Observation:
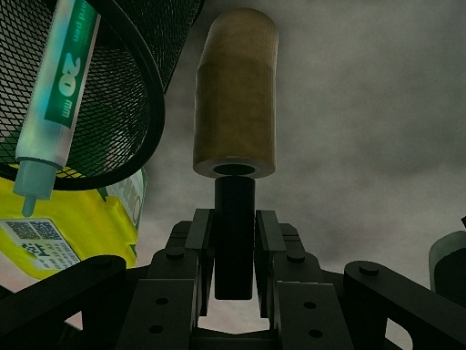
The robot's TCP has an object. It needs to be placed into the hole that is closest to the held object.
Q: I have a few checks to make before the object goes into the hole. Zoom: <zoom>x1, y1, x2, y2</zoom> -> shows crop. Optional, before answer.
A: <zoom>100, 100, 350, 350</zoom>
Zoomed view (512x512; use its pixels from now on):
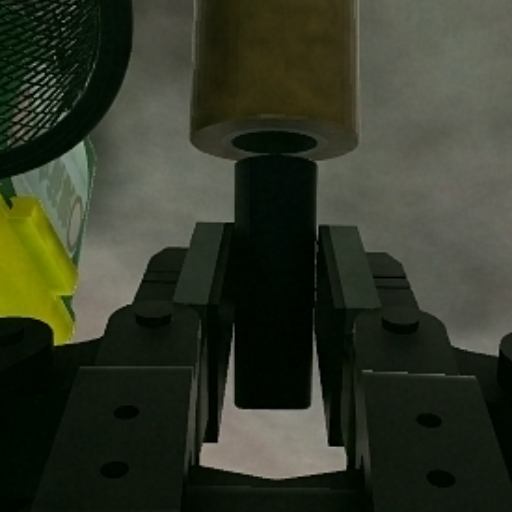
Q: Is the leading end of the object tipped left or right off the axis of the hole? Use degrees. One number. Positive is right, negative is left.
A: 0
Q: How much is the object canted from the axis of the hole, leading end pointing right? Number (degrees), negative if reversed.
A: 0
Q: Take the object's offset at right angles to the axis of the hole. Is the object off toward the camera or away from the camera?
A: toward the camera
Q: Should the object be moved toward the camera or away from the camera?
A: away from the camera
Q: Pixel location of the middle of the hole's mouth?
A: (274, 143)
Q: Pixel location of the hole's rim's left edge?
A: (231, 142)
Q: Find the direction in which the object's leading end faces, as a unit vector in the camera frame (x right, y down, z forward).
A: [0.02, -0.97, 0.26]
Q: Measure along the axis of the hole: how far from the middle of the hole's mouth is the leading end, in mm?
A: 7.0 mm
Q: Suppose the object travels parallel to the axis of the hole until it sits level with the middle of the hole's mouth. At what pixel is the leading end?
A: (276, 129)
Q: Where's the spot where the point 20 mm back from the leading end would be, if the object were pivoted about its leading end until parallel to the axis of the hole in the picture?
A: (274, 273)
